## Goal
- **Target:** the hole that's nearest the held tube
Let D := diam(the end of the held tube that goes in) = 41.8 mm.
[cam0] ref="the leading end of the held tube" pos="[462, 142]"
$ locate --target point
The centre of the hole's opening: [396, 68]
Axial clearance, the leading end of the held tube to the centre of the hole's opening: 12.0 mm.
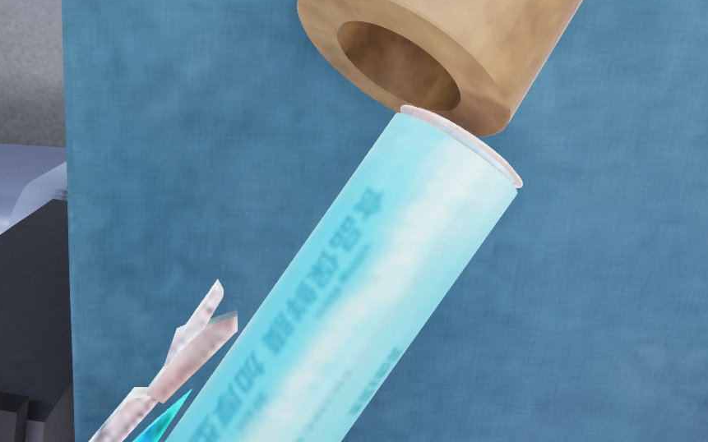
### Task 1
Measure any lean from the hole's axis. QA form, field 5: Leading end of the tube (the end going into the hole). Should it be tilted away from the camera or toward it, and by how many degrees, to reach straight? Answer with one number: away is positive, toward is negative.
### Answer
9°
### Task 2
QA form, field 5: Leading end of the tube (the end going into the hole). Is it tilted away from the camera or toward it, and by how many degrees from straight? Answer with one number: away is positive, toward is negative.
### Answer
-9°
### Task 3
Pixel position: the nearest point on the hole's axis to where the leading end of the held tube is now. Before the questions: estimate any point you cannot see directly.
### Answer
[376, 99]
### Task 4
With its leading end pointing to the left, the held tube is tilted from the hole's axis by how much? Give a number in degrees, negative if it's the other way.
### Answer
-3
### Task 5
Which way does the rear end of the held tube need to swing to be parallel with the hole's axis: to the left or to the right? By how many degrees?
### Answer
3 degrees right
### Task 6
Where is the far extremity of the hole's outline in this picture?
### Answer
[388, 91]
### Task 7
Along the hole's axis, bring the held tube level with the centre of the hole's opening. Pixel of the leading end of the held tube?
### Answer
[482, 109]
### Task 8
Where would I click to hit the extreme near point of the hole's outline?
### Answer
[407, 39]
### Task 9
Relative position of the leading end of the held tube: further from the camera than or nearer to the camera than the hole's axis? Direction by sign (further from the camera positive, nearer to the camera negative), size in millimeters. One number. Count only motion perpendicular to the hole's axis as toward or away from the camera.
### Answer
-7.2
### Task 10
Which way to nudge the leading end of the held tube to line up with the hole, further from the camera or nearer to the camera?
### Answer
Further
